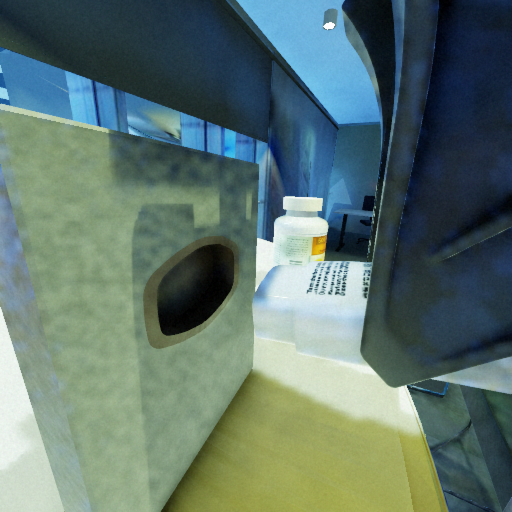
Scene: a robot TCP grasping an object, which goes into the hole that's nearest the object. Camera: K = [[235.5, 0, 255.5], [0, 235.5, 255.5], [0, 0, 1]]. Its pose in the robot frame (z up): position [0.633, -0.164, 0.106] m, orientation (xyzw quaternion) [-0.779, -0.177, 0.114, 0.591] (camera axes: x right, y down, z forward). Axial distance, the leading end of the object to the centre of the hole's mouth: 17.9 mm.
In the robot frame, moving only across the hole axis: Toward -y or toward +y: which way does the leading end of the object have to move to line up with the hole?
-y
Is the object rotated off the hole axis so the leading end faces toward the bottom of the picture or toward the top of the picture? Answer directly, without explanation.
Down
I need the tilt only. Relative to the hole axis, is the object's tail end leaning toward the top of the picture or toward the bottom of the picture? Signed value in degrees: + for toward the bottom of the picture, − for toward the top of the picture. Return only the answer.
-7
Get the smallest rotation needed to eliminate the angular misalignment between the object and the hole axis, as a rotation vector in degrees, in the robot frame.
[0, 8, 0]
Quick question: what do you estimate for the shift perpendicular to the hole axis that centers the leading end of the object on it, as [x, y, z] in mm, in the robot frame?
[0.0, -22.7, 10.5]
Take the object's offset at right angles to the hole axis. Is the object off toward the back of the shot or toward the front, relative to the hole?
Toward the back
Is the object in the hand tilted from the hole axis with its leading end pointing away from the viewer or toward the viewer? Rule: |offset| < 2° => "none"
Away
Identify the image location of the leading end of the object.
(273, 297)
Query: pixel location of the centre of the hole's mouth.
(204, 285)
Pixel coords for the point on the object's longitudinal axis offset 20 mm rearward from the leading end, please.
(322, 302)
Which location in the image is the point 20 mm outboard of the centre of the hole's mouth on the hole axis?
(256, 297)
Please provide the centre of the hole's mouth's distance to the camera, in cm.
8.5 cm
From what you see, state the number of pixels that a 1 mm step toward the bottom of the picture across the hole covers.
2.9
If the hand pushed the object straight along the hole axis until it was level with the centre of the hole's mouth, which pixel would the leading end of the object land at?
(235, 289)
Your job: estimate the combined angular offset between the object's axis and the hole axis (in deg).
8
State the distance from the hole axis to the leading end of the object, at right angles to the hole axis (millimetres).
25.0
